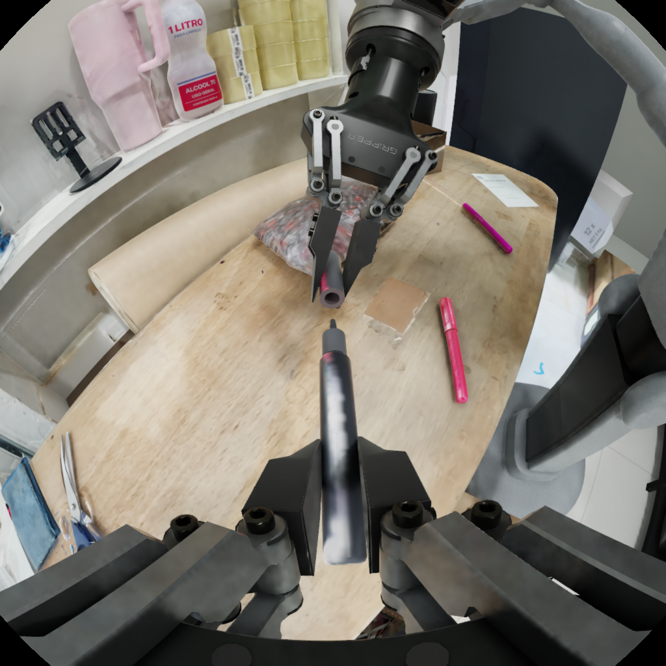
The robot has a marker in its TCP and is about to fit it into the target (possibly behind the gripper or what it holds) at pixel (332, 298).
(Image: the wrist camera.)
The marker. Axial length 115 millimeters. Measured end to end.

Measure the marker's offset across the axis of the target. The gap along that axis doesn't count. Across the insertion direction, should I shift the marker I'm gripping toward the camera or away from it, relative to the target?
I should shift it away from the camera.
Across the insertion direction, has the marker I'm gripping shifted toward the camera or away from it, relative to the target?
It has shifted toward the camera.
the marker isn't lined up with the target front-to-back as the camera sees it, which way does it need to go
back, away from the camera
